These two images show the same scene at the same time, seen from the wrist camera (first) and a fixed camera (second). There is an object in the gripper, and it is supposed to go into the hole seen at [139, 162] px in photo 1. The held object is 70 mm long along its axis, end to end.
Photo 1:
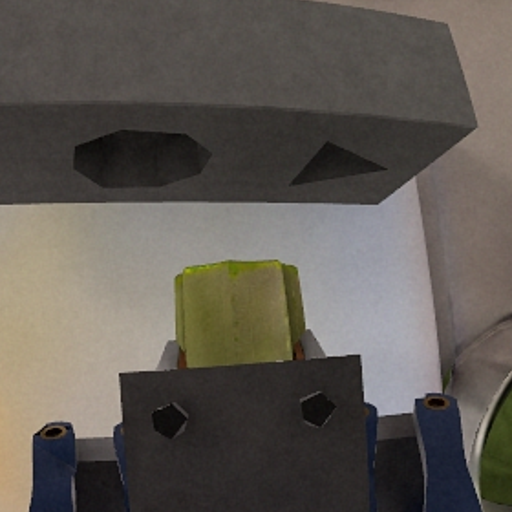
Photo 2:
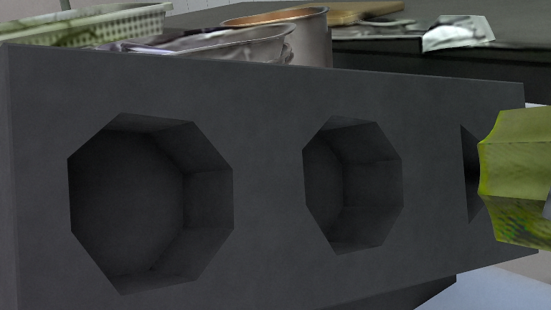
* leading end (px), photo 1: [232, 270]
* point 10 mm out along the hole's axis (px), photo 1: [140, 191]
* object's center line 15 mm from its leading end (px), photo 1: [236, 318]
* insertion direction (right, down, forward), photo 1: [-0.07, -0.97, 0.22]
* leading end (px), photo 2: [509, 174]
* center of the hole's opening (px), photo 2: [355, 183]
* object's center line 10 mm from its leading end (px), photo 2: [543, 176]
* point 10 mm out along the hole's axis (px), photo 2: [378, 182]
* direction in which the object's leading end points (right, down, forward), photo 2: [-0.60, -0.01, 0.80]
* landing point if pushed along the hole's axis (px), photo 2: [412, 179]
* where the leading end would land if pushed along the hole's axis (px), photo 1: [222, 163]
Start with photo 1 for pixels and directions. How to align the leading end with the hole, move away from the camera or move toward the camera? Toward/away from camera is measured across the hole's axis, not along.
toward
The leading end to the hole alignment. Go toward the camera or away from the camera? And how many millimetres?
6.2 mm toward
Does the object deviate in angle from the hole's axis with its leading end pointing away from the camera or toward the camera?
toward
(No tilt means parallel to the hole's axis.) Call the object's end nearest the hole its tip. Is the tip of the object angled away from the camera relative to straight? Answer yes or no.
no
